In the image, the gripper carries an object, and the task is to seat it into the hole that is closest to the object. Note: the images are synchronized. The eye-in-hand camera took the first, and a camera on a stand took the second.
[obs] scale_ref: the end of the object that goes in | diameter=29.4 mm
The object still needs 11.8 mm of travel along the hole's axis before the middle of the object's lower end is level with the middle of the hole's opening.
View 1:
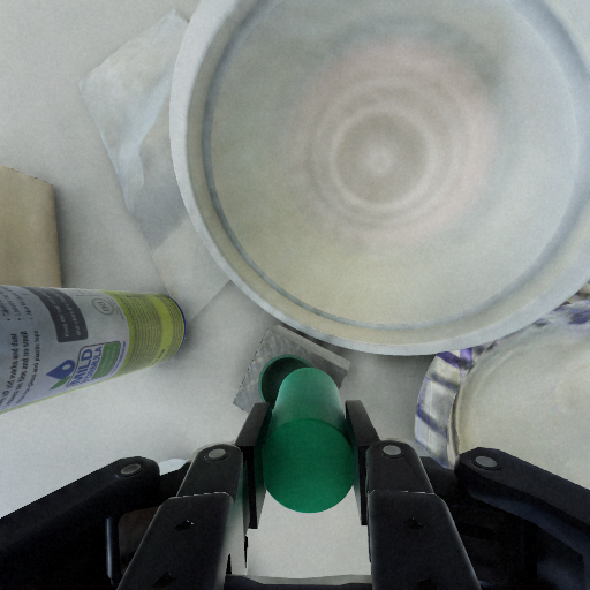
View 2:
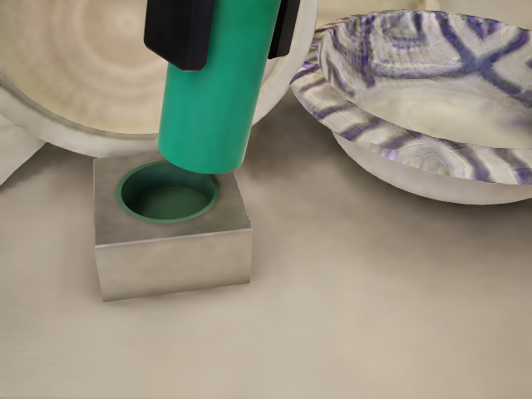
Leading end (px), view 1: [308, 396]
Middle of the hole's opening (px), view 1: [288, 386]
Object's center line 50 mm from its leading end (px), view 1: [308, 450]
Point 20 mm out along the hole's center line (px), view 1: [279, 398]
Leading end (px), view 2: [201, 150]
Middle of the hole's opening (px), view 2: [168, 189]
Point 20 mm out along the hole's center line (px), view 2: [165, 139]
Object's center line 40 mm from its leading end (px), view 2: [222, 36]
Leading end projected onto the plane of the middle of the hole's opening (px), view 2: [201, 178]
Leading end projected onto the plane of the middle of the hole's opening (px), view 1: [312, 390]
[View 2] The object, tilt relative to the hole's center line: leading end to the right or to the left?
Left
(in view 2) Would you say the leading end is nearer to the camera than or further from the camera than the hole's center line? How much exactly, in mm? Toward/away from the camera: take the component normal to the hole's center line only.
Further, 5.8 mm
